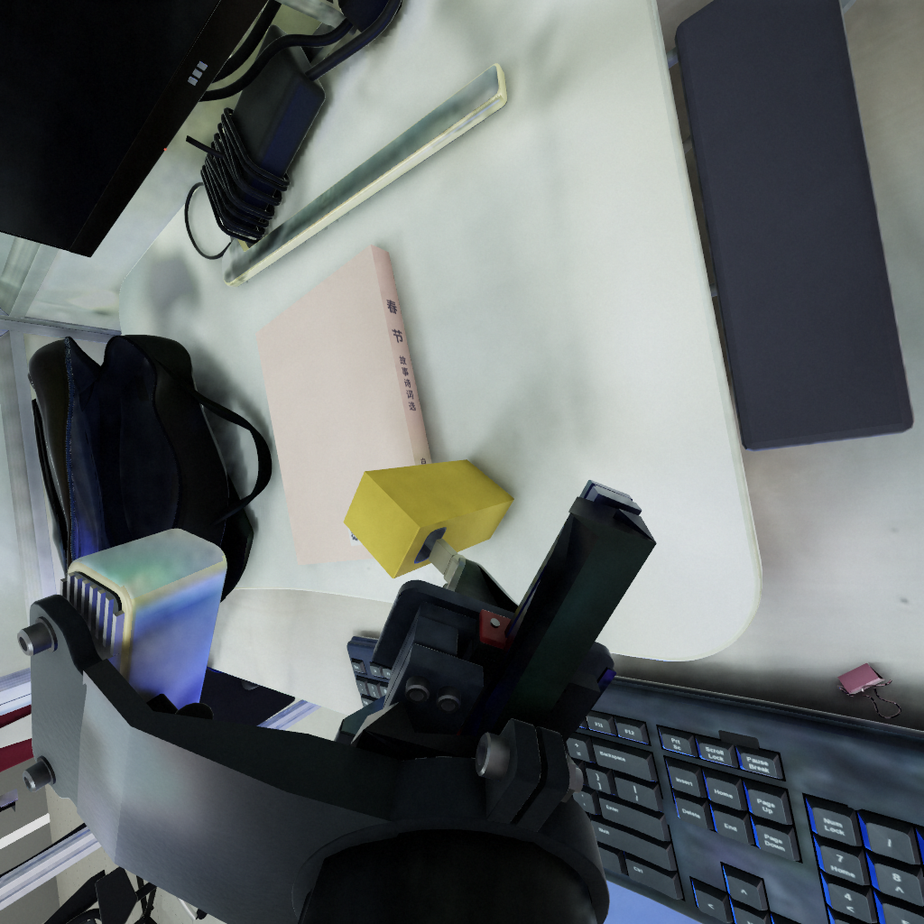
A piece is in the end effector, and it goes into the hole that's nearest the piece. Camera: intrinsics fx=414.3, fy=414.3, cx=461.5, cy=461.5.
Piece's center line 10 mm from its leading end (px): (448, 562)
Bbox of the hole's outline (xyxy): [413, 527, 447, 563]
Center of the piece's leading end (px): (435, 548)
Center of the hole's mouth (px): (430, 545)
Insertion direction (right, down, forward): [-0.68, -0.57, 0.45]

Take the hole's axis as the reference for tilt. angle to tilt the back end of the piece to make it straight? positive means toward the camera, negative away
-8°

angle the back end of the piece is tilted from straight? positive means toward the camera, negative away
+8°
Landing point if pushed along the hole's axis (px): (431, 544)
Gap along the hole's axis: 2.9 mm
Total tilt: 8°
